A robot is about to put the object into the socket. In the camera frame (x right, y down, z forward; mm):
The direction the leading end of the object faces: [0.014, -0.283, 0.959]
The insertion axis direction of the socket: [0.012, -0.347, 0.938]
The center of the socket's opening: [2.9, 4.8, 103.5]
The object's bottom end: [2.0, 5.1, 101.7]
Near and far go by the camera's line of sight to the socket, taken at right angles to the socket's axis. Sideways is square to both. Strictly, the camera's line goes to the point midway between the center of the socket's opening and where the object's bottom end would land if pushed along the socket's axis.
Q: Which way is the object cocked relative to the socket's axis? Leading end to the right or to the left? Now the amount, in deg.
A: 0 degrees
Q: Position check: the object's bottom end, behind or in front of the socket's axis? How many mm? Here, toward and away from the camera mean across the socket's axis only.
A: 0.3 mm in front
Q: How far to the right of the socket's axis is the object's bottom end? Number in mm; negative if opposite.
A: -0.9
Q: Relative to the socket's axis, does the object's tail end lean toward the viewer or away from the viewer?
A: Toward
